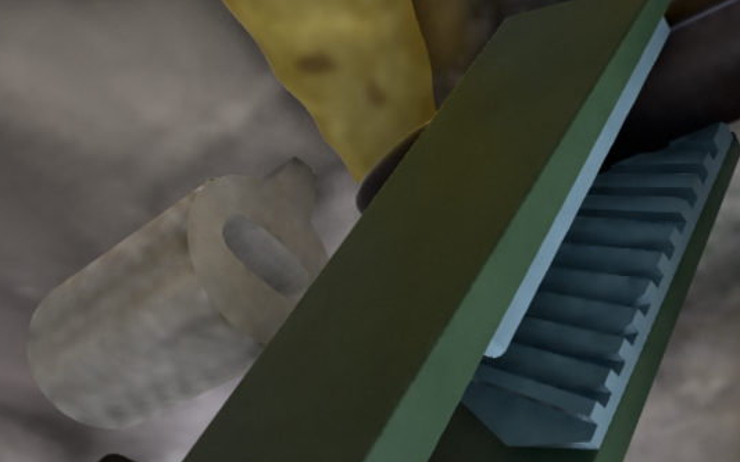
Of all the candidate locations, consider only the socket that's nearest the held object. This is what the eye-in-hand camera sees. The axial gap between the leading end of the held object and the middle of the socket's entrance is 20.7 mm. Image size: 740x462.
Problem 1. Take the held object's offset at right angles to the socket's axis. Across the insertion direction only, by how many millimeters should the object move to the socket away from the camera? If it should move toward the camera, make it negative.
-5 mm
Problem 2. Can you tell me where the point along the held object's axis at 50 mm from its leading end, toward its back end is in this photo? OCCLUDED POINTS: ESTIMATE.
[635, 91]
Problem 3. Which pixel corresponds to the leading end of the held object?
[367, 213]
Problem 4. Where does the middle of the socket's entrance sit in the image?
[268, 258]
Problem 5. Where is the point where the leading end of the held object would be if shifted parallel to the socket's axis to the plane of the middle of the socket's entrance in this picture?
[286, 258]
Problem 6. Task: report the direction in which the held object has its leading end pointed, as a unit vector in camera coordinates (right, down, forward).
[-0.79, 0.32, 0.52]
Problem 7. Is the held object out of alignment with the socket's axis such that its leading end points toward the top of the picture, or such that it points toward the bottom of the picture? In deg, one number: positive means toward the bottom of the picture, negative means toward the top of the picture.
-4
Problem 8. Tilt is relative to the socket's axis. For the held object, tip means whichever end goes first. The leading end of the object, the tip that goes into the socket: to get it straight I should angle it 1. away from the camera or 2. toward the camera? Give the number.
2
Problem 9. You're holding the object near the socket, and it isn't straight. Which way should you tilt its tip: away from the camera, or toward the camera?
toward
